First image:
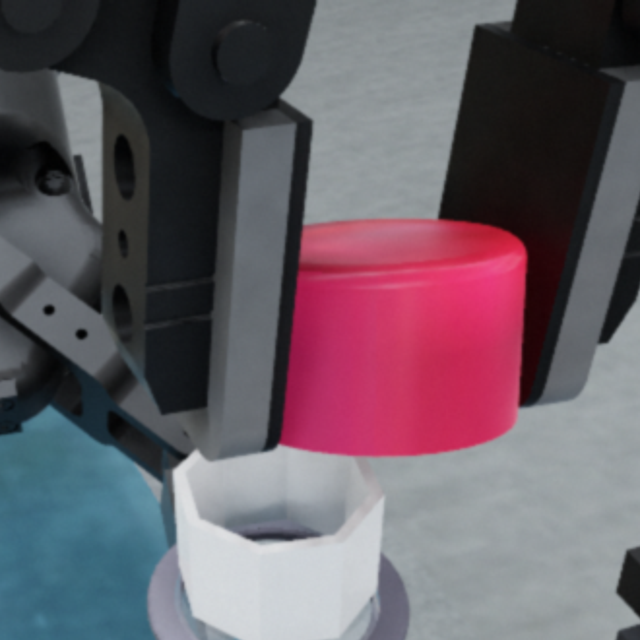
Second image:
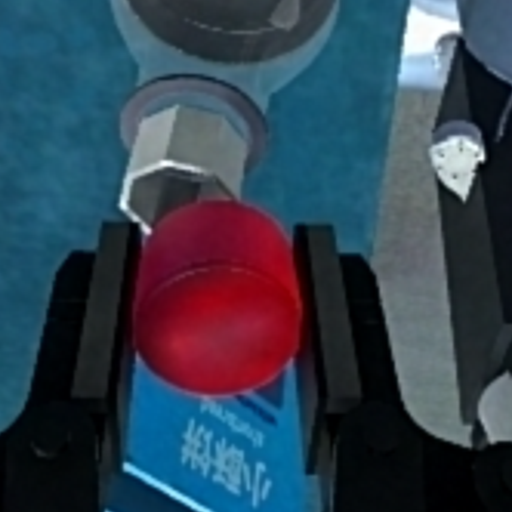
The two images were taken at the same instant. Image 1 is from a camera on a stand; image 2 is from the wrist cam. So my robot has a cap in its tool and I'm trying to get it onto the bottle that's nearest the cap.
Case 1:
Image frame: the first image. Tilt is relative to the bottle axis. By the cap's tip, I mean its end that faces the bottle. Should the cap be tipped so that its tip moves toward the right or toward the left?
Its tip should move toward the left.

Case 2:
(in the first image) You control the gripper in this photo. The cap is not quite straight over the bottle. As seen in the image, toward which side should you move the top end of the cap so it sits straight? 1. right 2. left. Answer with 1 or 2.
1

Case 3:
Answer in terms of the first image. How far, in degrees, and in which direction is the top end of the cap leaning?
2° to the left

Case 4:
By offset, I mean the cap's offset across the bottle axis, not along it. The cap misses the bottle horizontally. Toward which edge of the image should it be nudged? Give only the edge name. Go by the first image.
left

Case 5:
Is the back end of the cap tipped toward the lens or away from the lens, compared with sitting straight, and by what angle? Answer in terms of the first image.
Away from the lens, 20°

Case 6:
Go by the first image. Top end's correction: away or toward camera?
toward

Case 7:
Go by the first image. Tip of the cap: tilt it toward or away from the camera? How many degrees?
Away, 20°
